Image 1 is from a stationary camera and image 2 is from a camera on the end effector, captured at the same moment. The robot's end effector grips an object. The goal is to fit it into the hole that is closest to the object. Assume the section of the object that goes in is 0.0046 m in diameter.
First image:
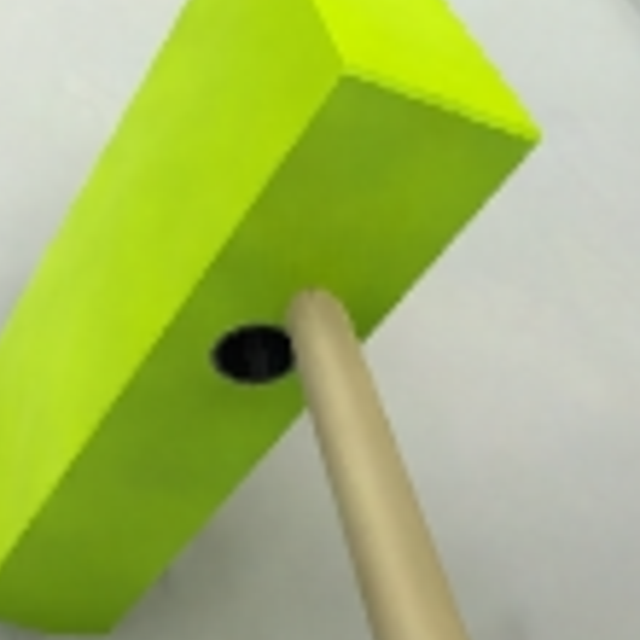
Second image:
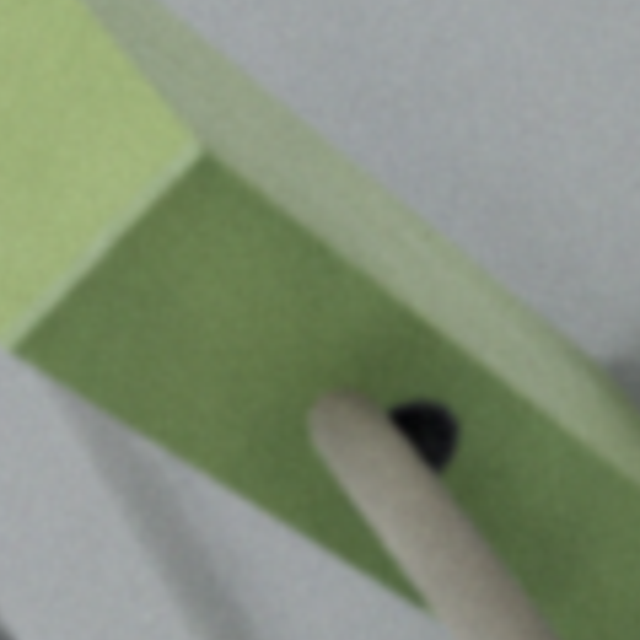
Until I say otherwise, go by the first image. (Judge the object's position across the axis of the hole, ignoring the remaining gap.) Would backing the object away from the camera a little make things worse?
No
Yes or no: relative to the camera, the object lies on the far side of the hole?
No
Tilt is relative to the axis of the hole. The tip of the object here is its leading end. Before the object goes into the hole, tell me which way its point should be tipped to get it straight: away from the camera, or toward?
Toward
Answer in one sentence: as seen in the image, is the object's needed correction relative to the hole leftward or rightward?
Its needed correction is leftward.
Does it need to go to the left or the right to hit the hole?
left
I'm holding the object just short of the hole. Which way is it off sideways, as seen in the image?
Right.
